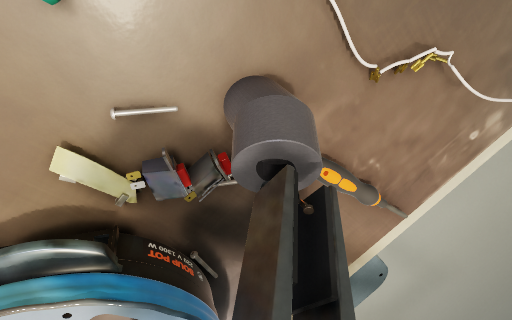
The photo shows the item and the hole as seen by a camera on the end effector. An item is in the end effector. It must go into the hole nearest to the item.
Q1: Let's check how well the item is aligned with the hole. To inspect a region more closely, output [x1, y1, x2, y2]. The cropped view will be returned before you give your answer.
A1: [230, 140, 330, 240]
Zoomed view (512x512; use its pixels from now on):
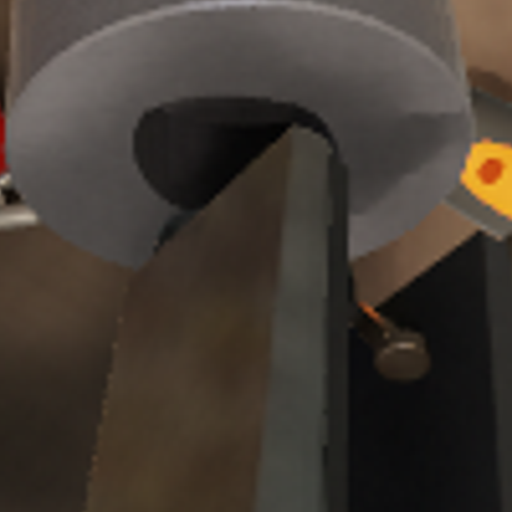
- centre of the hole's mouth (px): (238, 159)
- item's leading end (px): (255, 276)
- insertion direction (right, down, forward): [0.00, -0.78, 0.62]
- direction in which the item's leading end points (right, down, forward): [0.08, -0.66, 0.75]
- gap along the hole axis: 13 mm
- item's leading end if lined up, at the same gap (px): (243, 256)
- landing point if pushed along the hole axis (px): (249, 180)
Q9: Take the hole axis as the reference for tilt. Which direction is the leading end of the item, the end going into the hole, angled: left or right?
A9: right
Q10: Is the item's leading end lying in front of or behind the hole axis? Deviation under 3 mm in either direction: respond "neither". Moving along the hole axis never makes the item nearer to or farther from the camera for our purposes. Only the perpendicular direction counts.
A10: behind
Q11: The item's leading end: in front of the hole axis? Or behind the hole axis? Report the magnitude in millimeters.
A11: 4 mm behind
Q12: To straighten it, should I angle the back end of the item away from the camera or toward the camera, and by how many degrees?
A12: Away from the camera, 11 degrees
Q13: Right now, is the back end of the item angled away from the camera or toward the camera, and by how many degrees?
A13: Toward the camera, 11 degrees
